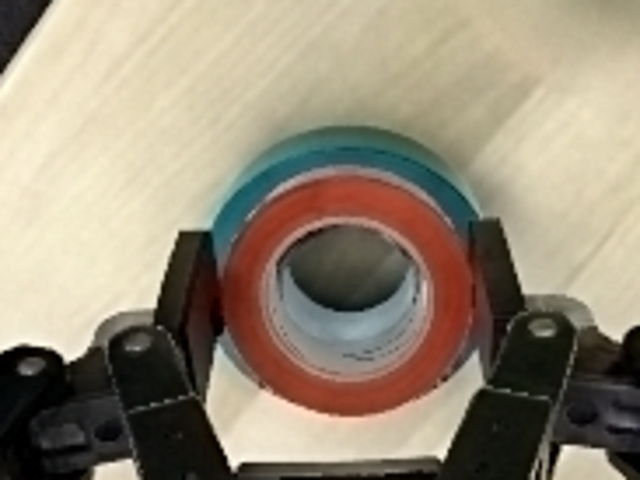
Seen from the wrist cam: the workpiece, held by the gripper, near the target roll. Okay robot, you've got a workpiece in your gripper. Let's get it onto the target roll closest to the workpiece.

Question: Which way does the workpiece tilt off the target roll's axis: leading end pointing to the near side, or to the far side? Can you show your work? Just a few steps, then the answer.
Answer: Leading end at (348, 277)
10 mm back along its center line: (347, 288)
If it were straight, that would be at (347, 297)
The difference has a component of 8.6 px to the near side
At about 4.11 px/mm, that's 8.6 / 4.11 = 2.1 mm
Its rear end leans asin(2.1 / 10) = 12° that way, so its leading end points to the far side
Answer: Far side

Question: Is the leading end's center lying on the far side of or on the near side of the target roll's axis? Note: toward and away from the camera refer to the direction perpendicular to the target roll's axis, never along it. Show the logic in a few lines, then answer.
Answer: Leading end at (348, 277), target roll at (348, 291)
Gap along the axis ≈ 9.2 mm
Pushed straight on, it lands at (348, 260)
Its miss has a component of 30.7 px to the near side
Scale that way ≈ 3.77 px/mm
Offset = 30.7 / 3.77 = 8.1 mm
Answer: Near side

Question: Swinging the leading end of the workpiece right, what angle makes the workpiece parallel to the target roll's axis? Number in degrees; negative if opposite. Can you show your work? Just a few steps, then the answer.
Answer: Leading end at (348, 277)
10 mm back along its center line: (347, 288)
If it were straight, that would be at (347, 297)
The difference has a component of 0.6 px left
At about 4.62 px/mm, that's 0.6 / 4.62 = 0.1 mm
Its rear end leans asin(0.1 / 10) = 1° that way, so its leading end points right
Answer: -1
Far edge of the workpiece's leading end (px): (344, 386)
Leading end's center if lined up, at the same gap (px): (347, 309)
